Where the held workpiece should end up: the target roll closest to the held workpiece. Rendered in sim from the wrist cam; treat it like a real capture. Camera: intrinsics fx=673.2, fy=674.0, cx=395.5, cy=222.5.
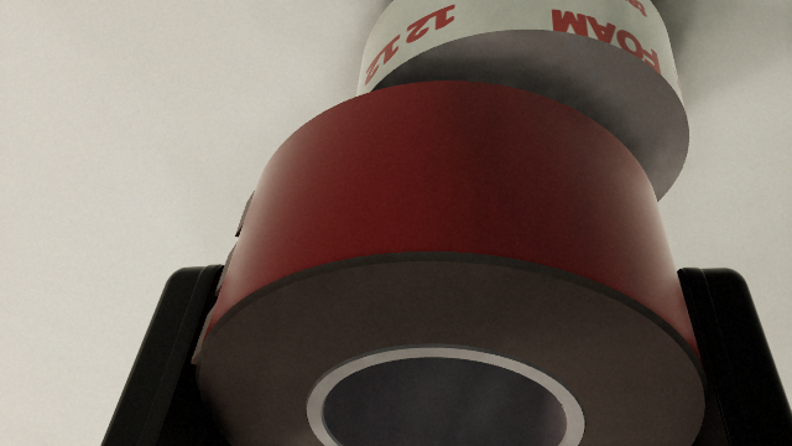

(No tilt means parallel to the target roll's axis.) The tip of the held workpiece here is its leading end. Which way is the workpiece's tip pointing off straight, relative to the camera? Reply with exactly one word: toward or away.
away
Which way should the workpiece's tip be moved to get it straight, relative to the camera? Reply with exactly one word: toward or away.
toward
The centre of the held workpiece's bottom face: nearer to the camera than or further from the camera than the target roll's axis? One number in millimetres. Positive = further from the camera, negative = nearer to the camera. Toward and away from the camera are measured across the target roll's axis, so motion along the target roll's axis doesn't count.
2.3
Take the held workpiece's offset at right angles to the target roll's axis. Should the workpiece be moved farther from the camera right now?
No
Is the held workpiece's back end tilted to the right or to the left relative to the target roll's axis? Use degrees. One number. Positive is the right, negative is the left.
1
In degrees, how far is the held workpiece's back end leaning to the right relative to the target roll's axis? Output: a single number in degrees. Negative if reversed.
1
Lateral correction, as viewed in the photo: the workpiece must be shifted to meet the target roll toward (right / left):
Right
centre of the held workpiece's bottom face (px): (447, 249)
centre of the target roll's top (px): (512, 163)
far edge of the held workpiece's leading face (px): (452, 362)
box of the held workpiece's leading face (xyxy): [249, 78, 659, 361]
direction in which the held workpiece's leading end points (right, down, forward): [0.08, -0.70, 0.70]
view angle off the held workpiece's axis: 47°
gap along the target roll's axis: 12.9 mm
